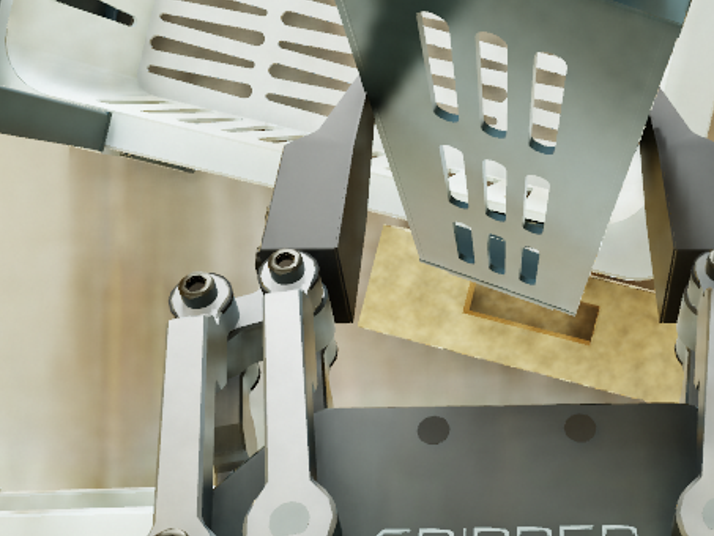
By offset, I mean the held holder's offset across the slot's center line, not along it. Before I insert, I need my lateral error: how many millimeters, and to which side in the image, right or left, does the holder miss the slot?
4.3 mm, left

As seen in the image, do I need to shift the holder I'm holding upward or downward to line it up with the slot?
downward

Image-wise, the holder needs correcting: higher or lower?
Lower

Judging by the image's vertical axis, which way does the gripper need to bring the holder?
Down

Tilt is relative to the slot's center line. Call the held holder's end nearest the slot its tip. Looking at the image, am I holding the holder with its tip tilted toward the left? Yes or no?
Yes

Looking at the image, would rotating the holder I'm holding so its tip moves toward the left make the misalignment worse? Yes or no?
Yes

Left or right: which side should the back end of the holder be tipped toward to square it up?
Left

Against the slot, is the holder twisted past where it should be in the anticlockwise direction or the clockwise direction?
clockwise

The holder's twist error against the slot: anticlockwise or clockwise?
The twist error is clockwise.

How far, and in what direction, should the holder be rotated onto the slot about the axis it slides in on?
5.0 degrees counterclockwise

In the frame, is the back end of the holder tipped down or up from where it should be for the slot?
up
